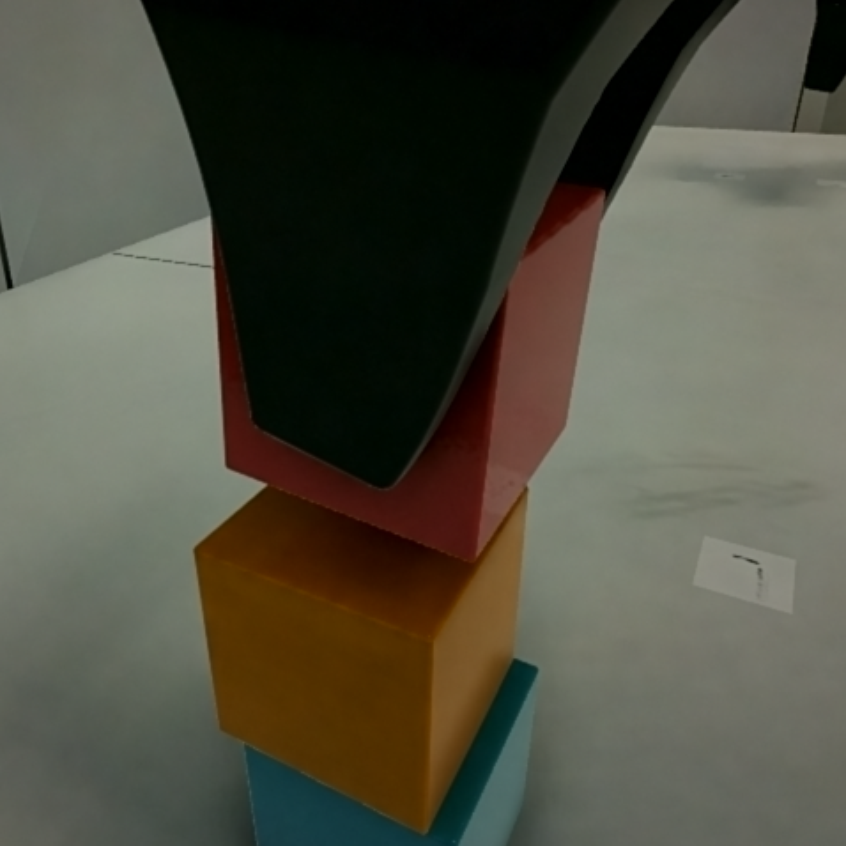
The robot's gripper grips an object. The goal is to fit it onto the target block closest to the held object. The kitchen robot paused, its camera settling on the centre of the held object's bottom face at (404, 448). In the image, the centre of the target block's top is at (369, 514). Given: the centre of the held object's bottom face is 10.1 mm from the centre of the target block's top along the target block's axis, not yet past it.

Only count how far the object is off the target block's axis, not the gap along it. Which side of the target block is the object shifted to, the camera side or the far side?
The far side, 3.5 mm.

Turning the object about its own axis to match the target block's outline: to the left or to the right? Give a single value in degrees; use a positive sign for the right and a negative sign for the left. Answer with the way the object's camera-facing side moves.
1

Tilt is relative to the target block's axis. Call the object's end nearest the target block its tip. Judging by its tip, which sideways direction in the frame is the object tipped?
Left

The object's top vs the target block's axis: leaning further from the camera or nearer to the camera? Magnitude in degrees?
1 degree nearer

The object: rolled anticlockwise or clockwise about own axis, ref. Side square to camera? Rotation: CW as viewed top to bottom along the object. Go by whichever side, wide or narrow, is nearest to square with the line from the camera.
Clockwise
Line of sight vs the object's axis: 58 degrees
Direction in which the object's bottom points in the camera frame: [-0.03, 0.89, 0.46]
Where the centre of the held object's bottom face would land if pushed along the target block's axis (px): (404, 501)
